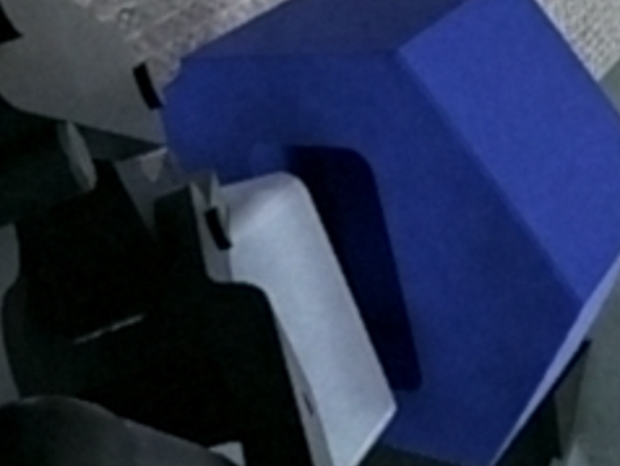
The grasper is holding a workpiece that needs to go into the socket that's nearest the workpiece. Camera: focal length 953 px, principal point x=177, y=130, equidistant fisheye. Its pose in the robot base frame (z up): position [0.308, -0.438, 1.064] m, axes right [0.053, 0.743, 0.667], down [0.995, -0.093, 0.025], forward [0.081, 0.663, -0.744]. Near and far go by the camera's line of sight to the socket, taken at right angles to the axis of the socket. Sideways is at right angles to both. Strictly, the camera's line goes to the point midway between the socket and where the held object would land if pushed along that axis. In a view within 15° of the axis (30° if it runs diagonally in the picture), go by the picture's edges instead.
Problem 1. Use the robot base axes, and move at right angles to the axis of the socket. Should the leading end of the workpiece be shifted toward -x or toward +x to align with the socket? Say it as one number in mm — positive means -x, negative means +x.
1.2

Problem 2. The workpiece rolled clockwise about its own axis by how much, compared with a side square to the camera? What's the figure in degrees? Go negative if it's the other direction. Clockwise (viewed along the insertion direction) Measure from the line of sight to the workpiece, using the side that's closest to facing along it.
29

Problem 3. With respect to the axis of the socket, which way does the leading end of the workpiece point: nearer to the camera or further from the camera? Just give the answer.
further

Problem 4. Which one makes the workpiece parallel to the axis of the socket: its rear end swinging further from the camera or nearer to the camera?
further

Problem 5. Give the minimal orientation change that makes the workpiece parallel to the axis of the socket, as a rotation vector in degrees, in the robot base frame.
[9, 3, 4]

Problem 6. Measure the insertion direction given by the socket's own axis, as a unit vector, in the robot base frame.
[-0.34, 0.94, 0.00]

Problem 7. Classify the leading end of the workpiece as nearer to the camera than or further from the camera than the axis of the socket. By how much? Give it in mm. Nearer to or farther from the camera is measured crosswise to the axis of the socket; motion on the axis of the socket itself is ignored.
further, 2.6 mm

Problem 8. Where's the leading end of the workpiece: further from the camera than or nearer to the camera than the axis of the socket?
further

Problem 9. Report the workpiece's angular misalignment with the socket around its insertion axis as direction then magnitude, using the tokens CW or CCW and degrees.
CCW 11

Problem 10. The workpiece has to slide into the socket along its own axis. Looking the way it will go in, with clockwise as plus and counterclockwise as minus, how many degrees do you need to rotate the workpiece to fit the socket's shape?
+11°
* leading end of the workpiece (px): x=290, y=309
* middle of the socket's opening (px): x=337, y=271
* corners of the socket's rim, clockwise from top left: x=243, y=142, x=367, y=148, x=426, y=396, x=311, y=368
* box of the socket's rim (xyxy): [243, 142, 426, 396]
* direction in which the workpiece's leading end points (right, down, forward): [0.57, -0.36, 0.74]
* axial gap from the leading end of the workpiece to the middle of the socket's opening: 11.4 mm
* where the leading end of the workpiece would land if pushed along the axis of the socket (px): x=328, y=276
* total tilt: 11°
